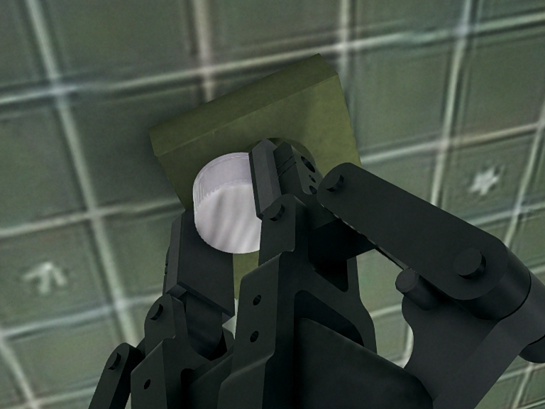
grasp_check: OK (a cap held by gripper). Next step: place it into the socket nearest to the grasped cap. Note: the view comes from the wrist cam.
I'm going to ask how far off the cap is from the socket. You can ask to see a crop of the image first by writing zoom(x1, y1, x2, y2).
zoom(100, 70, 360, 330)
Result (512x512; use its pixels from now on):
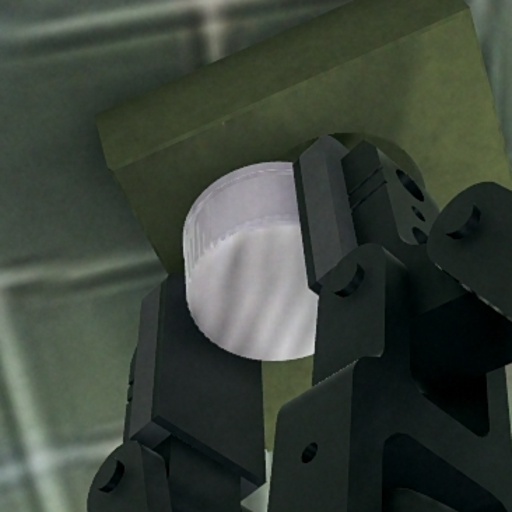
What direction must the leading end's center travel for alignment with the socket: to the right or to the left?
Right
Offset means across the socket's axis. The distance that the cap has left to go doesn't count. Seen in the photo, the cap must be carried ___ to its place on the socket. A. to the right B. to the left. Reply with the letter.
A
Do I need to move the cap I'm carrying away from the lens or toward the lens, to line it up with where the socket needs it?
I need to move it away from the lens.
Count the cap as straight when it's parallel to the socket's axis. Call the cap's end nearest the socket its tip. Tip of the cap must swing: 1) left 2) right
1
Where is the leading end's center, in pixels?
[273, 235]
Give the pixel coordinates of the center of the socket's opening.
[333, 218]
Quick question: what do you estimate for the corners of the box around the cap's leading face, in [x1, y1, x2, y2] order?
[182, 161, 361, 303]
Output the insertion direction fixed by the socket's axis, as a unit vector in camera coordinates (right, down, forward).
[-0.29, -0.58, 0.76]
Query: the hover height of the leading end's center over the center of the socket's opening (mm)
3
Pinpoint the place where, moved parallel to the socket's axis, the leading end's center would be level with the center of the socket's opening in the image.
[269, 227]
